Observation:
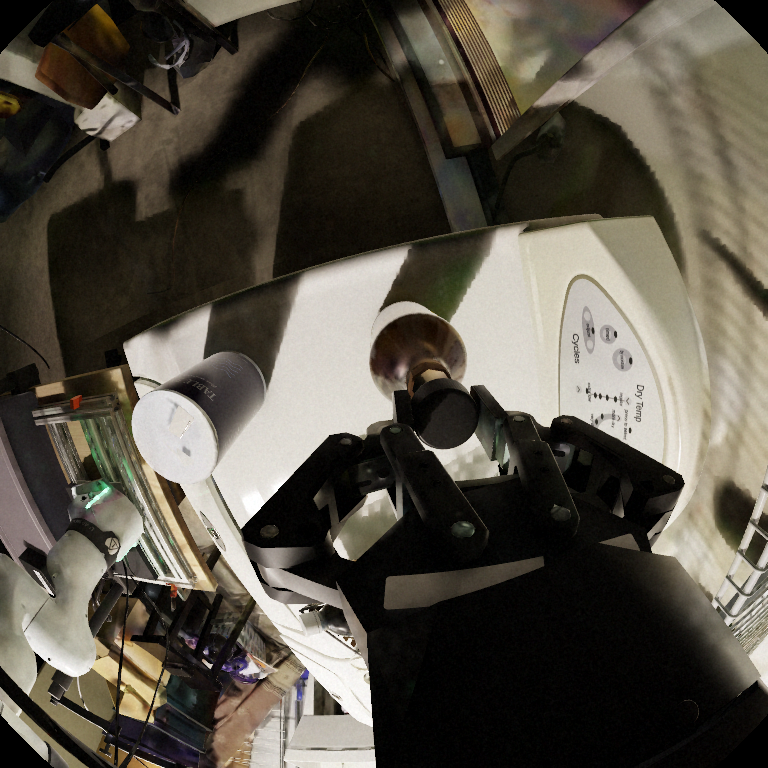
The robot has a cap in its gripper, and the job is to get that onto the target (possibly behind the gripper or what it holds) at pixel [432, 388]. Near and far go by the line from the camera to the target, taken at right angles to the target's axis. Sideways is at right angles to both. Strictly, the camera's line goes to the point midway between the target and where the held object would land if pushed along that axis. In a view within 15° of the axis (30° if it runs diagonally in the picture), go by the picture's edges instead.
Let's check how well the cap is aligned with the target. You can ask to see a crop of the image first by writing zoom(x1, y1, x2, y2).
zoom(390, 350, 500, 460)
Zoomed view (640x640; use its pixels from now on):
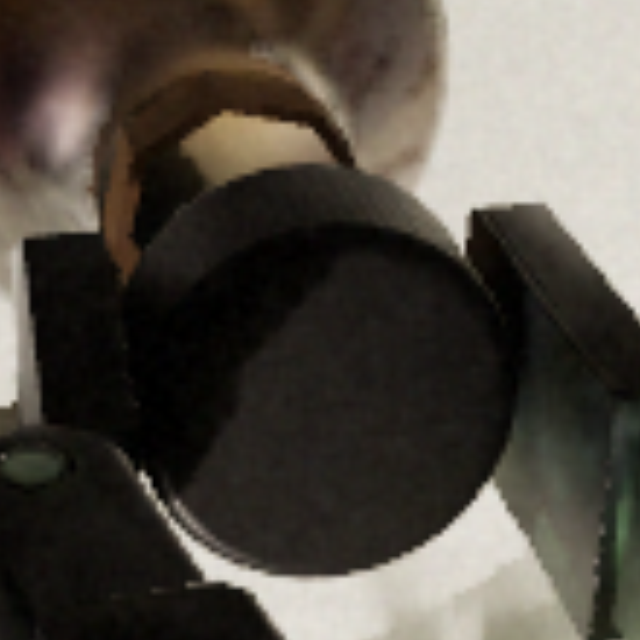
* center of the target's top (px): (244, 226)
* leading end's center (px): (297, 338)
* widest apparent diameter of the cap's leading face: 370 px
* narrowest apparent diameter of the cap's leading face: 331 px
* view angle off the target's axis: 21°
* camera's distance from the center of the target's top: 19.0 cm
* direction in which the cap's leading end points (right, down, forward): [-0.03, -0.33, 0.94]
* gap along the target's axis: 22.5 mm
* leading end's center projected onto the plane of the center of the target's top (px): (255, 249)
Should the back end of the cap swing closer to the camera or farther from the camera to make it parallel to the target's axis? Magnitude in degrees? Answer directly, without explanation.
closer, 1°
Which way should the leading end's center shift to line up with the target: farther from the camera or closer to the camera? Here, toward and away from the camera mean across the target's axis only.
closer
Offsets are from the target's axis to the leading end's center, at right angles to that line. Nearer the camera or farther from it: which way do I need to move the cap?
Nearer the camera.
